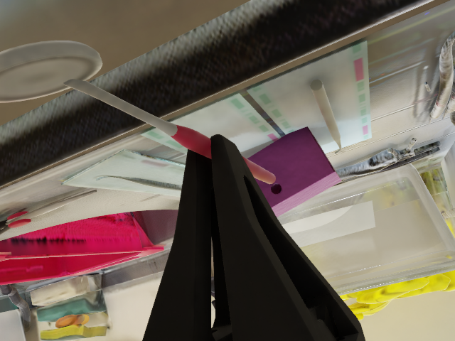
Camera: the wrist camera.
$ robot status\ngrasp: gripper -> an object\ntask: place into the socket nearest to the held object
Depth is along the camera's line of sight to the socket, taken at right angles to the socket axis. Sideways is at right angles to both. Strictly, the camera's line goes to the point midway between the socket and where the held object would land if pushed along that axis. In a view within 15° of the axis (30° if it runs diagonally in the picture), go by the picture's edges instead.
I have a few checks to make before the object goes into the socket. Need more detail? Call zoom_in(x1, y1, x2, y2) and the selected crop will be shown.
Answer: zoom_in(220, 120, 320, 220)
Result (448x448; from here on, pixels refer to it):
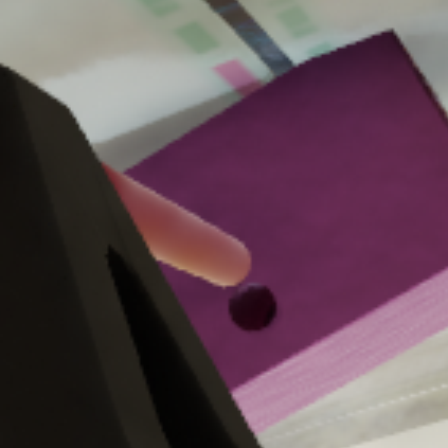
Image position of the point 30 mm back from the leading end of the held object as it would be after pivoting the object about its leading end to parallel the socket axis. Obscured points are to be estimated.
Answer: (148, 221)
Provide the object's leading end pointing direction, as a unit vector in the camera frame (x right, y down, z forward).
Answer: [0.38, 0.15, 0.91]
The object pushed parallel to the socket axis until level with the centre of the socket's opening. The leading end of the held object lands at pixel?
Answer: (293, 296)
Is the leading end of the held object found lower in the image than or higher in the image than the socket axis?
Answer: higher
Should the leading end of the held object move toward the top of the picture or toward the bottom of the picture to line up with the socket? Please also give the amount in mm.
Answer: down, 3.6 mm
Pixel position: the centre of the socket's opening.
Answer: (252, 307)
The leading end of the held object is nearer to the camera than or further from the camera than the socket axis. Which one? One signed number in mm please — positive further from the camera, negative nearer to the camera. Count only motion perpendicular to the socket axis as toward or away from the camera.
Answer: -4.3
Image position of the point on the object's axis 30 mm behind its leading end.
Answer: (143, 222)
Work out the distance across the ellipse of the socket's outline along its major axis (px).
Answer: 49 px
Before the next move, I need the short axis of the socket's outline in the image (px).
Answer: 47 px
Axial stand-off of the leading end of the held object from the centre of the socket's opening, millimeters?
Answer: 31.8 mm
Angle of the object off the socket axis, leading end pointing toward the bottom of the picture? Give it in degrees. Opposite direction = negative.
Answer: 0
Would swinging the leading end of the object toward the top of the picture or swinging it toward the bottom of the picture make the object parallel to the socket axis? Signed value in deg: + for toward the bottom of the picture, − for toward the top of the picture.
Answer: 0
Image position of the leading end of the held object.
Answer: (229, 263)
